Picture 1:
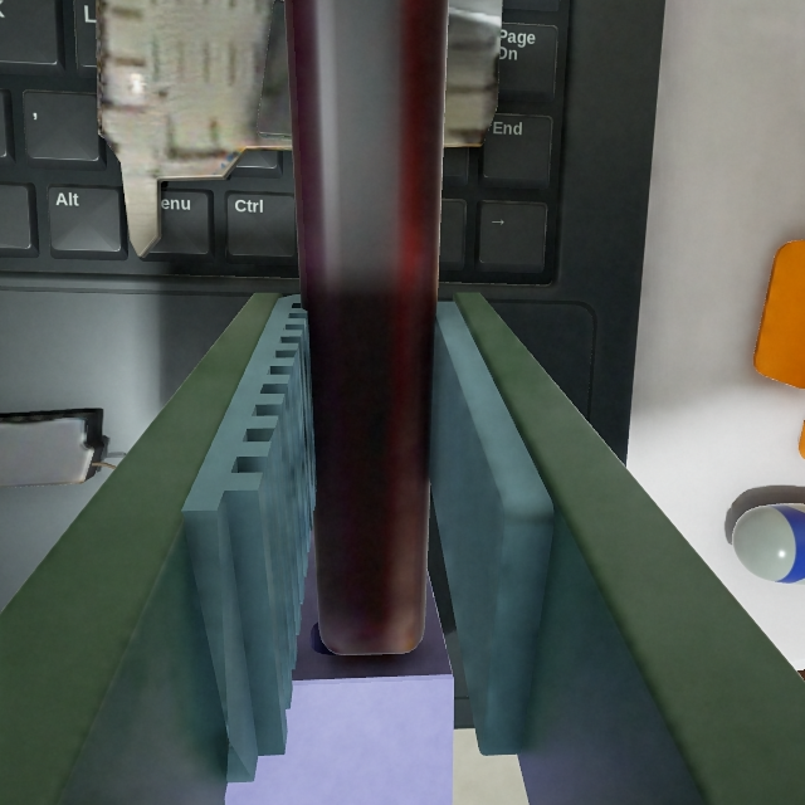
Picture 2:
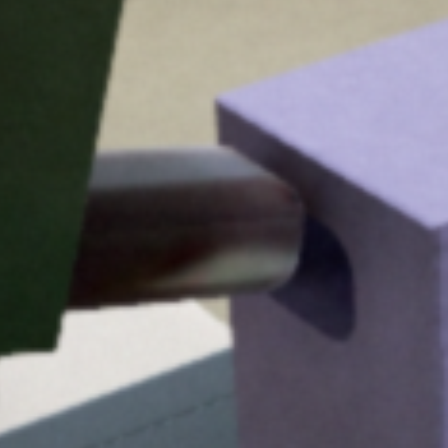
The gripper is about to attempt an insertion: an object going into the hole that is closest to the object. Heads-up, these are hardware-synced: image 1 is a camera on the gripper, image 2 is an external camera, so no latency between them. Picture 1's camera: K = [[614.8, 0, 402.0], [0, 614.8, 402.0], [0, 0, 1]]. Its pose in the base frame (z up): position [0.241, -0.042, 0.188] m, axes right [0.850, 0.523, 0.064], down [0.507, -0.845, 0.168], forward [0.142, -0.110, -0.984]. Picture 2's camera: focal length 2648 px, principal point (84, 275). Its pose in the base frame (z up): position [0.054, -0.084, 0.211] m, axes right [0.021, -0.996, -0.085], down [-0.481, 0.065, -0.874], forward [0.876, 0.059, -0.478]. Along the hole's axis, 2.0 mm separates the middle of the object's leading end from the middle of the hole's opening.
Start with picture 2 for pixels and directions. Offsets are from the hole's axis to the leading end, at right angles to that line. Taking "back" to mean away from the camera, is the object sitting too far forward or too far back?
too far forward
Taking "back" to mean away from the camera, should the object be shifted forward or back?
back
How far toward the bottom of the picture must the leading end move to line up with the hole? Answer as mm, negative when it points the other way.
+5.2
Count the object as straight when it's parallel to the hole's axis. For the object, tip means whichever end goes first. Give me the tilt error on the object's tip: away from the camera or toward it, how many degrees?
Away from the camera, 8°
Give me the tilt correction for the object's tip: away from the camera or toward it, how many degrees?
Toward the camera, 8°
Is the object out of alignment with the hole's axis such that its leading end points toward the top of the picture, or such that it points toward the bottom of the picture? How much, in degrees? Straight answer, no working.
Down, 12 deg
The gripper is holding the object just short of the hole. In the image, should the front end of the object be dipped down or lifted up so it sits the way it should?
up
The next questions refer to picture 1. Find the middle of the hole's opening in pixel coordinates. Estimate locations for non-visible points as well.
(362, 633)
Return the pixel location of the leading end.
(372, 638)
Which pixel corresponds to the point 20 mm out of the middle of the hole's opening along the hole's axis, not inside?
(360, 518)
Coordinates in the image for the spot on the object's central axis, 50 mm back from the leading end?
(370, 334)
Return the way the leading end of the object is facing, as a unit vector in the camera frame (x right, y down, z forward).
[-0.01, 0.91, 0.41]
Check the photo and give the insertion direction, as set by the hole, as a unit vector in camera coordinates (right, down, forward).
[0.00, 0.99, 0.17]
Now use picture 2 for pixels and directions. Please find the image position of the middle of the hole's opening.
(300, 264)
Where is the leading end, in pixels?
(269, 215)
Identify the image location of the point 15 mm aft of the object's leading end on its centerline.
(131, 226)
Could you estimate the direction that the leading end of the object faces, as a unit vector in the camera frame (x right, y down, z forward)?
[0.85, -0.07, 0.52]
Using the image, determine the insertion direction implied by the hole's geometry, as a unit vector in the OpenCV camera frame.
[0.86, -0.31, 0.41]
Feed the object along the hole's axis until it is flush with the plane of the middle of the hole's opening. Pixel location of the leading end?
(287, 208)
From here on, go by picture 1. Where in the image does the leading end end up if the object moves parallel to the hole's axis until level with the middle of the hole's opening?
(372, 650)
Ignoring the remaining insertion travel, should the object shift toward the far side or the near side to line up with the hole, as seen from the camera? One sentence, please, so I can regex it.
It should shift toward the far side.
